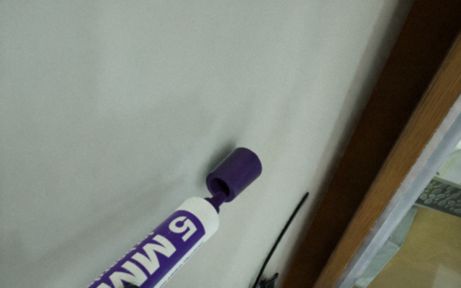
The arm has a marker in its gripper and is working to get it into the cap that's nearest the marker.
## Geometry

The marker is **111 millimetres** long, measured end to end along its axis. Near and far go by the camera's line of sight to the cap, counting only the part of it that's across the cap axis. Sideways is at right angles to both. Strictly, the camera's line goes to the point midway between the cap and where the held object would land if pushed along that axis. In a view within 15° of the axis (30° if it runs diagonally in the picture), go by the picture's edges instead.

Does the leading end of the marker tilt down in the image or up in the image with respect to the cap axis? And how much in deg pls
0 degrees

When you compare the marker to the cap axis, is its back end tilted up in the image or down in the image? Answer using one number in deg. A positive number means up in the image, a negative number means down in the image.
0

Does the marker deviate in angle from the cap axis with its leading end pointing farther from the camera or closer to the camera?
farther

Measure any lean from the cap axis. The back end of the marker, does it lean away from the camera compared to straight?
No

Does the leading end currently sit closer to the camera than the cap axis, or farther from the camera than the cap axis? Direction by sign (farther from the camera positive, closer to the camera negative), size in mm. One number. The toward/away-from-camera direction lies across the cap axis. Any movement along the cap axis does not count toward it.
-9

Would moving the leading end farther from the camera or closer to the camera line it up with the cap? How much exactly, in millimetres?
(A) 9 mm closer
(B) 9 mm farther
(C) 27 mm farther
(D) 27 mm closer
B
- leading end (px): (223,194)
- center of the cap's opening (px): (219,188)
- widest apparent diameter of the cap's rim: 24 px
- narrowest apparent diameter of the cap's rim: 15 px
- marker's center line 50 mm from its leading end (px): (152,261)
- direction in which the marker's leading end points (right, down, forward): [0.46, -0.35, 0.82]
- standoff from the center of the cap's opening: 8 mm
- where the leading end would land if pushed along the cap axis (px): (233,184)
